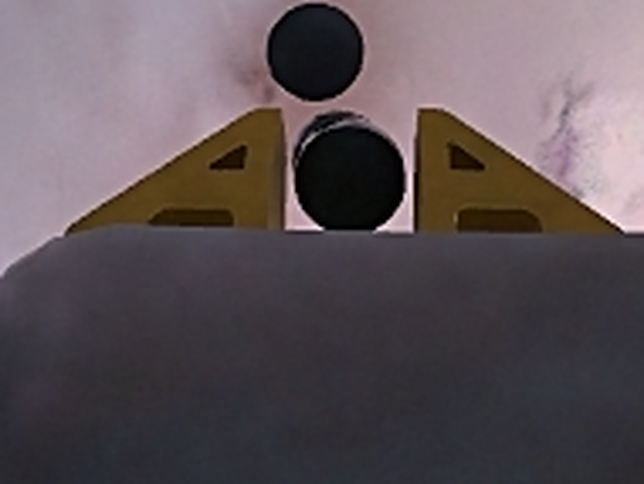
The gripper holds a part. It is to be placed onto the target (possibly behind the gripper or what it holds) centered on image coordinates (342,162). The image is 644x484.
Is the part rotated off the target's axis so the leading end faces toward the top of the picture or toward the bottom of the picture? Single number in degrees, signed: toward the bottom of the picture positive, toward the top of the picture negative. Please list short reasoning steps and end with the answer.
Leading end at [349, 168]
10 mm back along its center line: [350, 181]
If it were straight, that would be at [355, 175]
The difference has a component of 6.6 px toward the bottom of the picture
At about 6.91 px/mm, that's 6.6 / 6.91 = 1.0 mm
Its rear end leans asin(1.0 / 10) = 6° that way, so its leading end points toward the top of the picture
So: -6
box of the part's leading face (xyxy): [296, 116, 401, 219]
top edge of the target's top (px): [342, 112]
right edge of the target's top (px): [391, 161]
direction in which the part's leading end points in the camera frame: [-0.08, -0.13, 0.99]
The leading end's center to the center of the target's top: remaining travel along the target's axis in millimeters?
Hard to tell from nearly end-on: about 0 to 12 mm. A side view would settle it.
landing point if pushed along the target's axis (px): [344, 163]
